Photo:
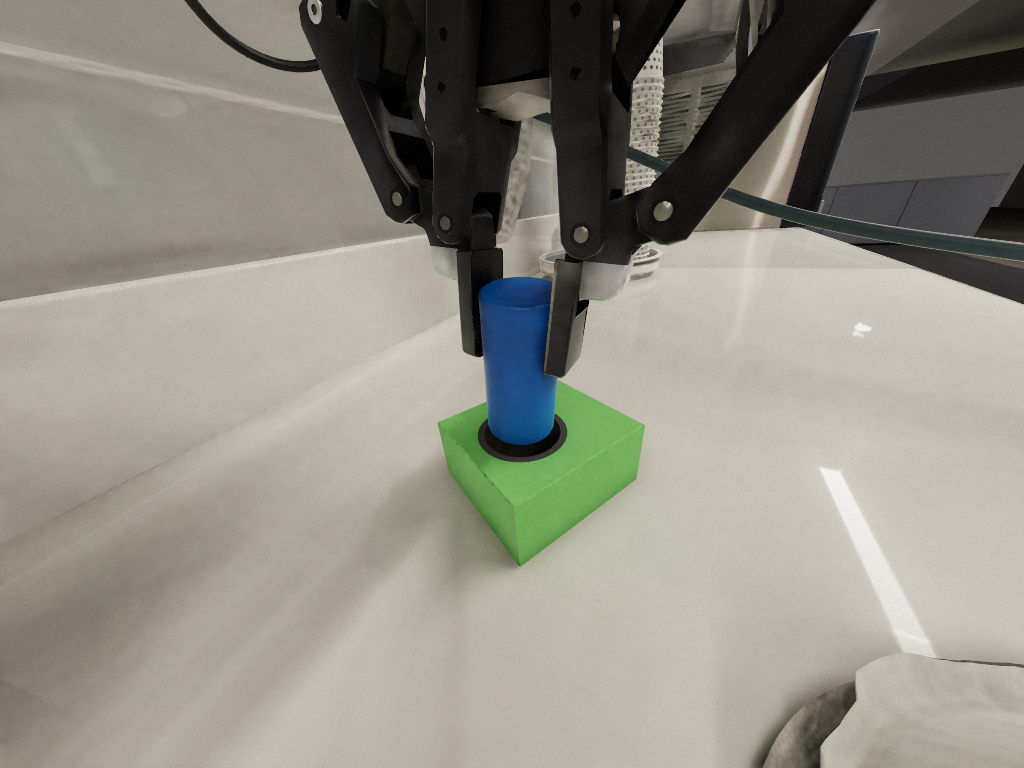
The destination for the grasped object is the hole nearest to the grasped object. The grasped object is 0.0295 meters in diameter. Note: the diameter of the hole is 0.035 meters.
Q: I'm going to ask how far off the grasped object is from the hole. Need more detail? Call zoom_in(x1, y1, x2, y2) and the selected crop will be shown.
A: zoom_in(400, 250, 650, 500)
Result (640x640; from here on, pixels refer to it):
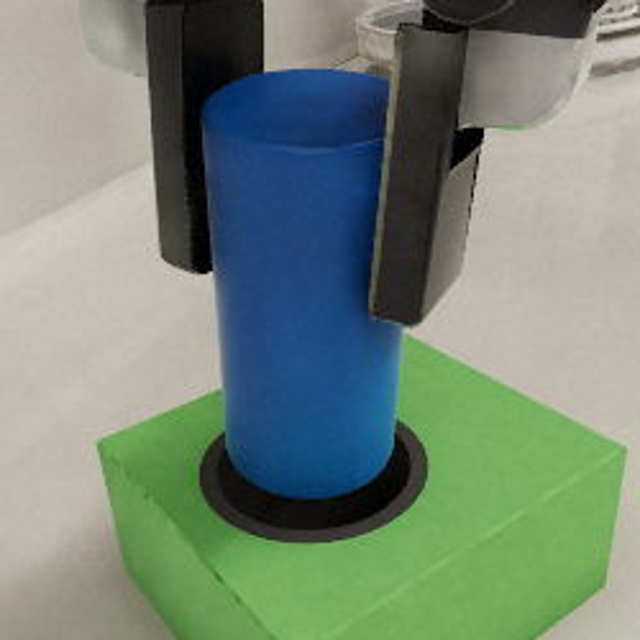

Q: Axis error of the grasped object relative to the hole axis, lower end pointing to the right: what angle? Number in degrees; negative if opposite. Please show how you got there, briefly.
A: Lower end at (309, 439)
50 mm back along its center line: (311, 178)
If it were straight, that would be at (289, 163)
The difference has a component of 20.9 px to the right
At about 6.97 px/mm, that's 20.9 / 6.97 = 3.0 mm
Its rear end leans asin(3.0 / 50) = 3° that way, so its lower end points to the left
Answer: -3

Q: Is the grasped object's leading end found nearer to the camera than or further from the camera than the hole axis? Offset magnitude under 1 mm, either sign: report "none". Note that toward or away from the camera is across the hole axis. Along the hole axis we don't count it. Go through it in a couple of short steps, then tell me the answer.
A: Lower end at (309, 439), hole at (312, 463)
Gap along the axis ≈ 5.2 mm
Pushed straight in, it lands at (311, 462)
Its miss has a component of 0.4 px further from the camera
Scale that way ≈ 3.43 px/mm
Offset = 0.4 / 3.43 = 0.1 mm
Answer: none

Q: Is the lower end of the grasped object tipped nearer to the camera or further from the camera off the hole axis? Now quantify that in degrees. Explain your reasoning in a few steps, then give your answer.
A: If it were straight, the grasped object would be seen about 54° from end-on
It's seen about 47° from end-on
Its rear end leans 54 - 47 = 7° nearer to the camera, so its lower end points further from the camera
Answer: 7 deg further
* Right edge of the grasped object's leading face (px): (392, 437)
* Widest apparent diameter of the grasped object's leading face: 167 px
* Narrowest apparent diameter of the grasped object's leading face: 116 px
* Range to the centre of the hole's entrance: 14.7 cm
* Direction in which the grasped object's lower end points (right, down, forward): [0.01, 0.80, 0.60]
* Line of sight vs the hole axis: 52 deg
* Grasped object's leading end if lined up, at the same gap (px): (311, 439)
